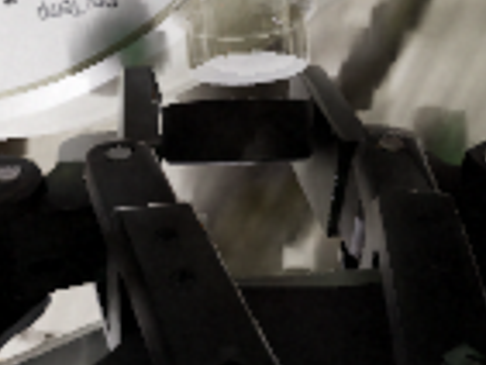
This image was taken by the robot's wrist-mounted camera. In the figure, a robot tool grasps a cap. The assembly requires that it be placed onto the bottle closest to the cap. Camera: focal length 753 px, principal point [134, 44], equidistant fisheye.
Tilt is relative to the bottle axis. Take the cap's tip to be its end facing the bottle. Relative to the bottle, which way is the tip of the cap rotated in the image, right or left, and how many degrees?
Right, 3 degrees
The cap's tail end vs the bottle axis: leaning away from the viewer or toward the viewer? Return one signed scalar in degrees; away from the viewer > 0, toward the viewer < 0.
7
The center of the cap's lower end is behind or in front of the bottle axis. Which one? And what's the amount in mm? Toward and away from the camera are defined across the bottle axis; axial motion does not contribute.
Hard to tell from this view: somewhere between 2 mm in front and 10 mm behind. A closer look or another angle would help.
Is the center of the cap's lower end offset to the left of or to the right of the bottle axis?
left
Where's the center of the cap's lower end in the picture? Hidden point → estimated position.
[235, 105]
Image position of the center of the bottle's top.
[249, 70]
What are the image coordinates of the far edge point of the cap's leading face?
[237, 111]
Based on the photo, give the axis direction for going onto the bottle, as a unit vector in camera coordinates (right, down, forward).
[-0.04, -0.95, 0.30]
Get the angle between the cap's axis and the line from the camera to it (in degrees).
85 degrees
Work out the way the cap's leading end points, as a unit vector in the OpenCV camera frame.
[-0.02, -0.99, 0.17]
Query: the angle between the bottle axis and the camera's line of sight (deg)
75 degrees
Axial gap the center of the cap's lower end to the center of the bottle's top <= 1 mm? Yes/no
no
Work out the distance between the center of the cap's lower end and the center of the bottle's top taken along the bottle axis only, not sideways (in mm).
6 mm
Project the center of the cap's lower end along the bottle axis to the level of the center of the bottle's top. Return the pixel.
[233, 77]
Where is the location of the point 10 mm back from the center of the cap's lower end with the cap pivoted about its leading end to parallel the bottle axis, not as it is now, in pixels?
[239, 154]
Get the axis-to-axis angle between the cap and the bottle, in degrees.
7 degrees
